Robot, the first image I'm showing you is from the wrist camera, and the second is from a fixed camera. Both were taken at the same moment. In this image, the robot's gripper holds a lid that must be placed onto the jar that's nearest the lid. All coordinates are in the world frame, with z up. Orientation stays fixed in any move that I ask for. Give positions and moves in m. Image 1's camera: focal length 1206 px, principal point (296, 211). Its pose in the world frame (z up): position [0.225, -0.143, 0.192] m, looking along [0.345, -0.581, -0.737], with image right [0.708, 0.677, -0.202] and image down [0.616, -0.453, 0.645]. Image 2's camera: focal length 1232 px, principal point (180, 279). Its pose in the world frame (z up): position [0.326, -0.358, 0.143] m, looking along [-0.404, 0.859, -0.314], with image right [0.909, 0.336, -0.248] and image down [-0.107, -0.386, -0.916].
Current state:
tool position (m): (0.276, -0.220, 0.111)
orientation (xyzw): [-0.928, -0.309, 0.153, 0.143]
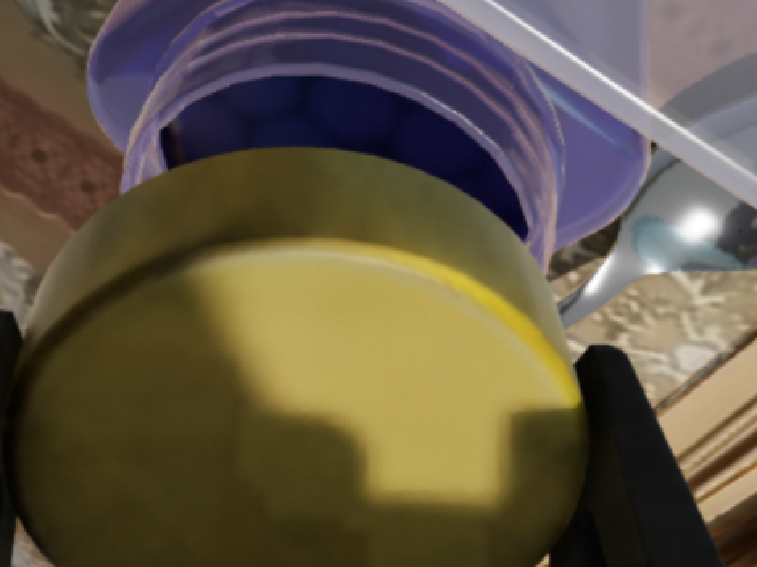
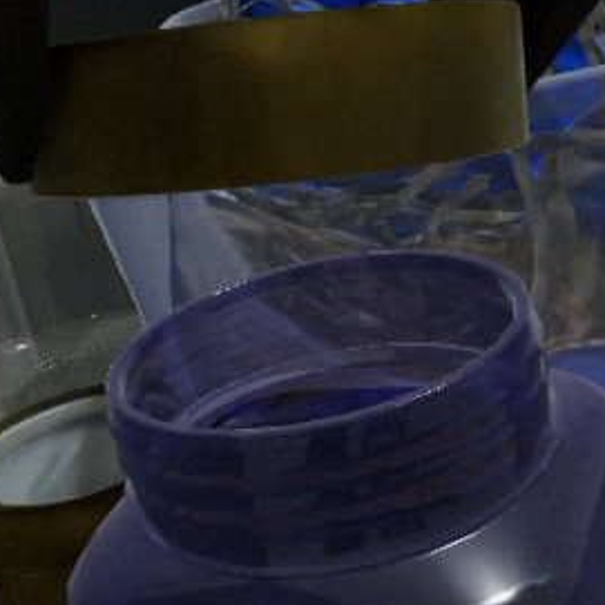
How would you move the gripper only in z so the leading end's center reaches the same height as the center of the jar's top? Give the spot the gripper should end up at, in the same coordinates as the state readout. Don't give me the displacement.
(0.276, -0.220, 0.090)
